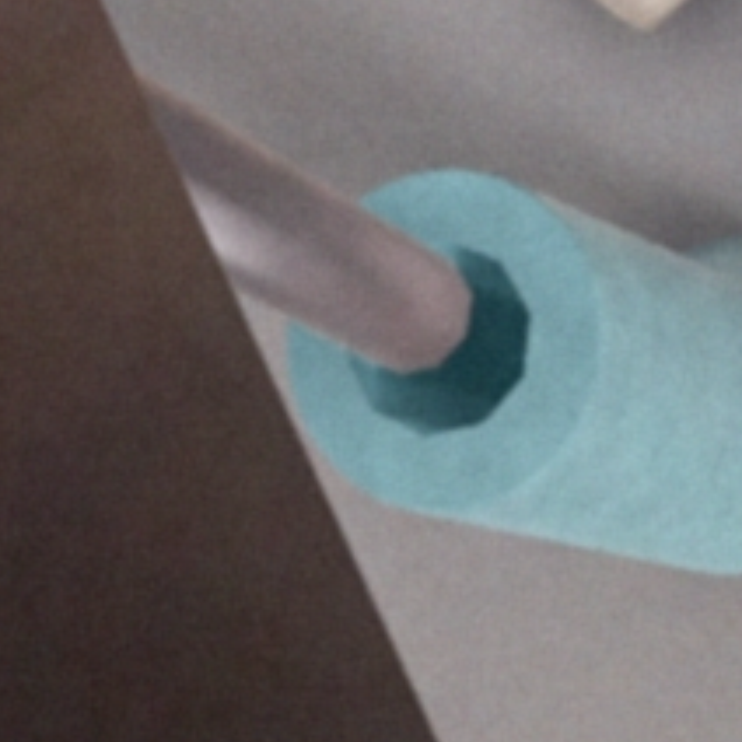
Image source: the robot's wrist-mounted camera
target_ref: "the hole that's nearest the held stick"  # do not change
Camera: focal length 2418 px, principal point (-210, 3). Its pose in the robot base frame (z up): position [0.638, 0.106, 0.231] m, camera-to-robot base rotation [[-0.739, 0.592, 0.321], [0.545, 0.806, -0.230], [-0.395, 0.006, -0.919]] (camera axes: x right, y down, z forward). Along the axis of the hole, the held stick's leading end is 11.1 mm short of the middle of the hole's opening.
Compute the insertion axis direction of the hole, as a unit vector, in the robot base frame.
[-0.11, 0.40, -0.91]
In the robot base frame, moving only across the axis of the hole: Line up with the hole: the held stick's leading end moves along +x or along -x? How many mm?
+x, 3.3 mm
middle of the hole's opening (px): (436, 337)
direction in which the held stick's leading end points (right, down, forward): [0.61, 0.33, 0.72]
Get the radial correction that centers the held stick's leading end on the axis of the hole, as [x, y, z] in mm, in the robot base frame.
[3.3, -2.2, -1.3]
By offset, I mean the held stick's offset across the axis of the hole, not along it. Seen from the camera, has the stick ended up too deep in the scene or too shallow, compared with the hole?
Too shallow
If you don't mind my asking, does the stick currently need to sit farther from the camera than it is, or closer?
farther
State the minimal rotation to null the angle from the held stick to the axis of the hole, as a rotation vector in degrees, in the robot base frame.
[-2, 4, 2]
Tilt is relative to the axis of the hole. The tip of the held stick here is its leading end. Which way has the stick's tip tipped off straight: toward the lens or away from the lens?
Away from the lens, by 2°.
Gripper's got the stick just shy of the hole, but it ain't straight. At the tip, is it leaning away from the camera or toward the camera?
Away
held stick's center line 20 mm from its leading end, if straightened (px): (215, 245)
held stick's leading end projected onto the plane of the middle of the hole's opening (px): (502, 341)
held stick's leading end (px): (411, 310)
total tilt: 5°
